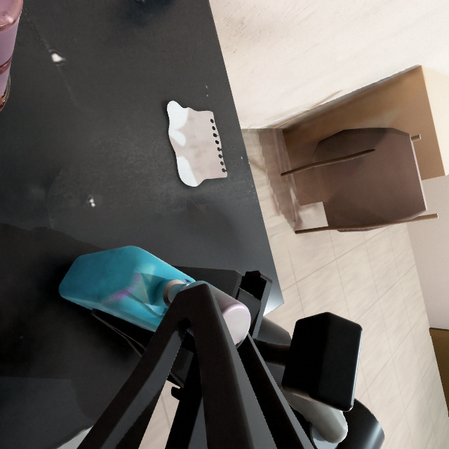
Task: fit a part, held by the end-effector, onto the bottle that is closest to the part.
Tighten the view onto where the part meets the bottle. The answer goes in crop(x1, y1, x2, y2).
crop(140, 250, 240, 350)
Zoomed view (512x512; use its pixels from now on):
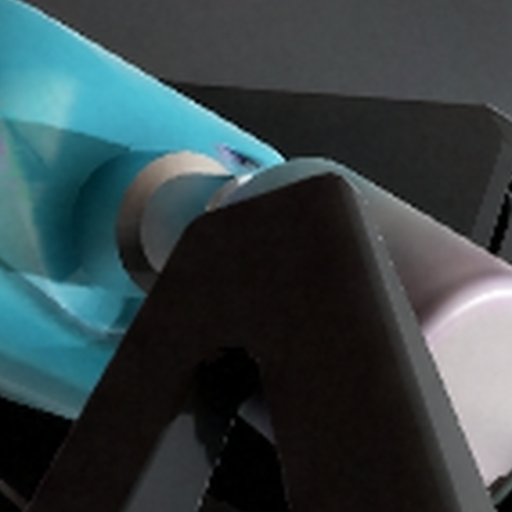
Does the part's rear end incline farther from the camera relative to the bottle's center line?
Yes
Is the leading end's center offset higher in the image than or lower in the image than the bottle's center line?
Lower
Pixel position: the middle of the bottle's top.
[248, 232]
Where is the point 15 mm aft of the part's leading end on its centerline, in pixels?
[392, 356]
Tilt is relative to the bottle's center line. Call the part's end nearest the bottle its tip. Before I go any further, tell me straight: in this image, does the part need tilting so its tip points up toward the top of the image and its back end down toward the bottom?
No
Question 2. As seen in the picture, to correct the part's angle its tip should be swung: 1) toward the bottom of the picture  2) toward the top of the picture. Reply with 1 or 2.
1
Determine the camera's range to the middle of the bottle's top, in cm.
14.1 cm
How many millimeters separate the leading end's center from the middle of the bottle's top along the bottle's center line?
6.6 mm
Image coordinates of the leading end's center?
[280, 276]
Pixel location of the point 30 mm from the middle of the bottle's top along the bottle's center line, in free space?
[471, 252]
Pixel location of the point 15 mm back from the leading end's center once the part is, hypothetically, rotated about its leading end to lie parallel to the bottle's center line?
[389, 290]
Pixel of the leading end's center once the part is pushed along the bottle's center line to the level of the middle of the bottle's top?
[238, 270]
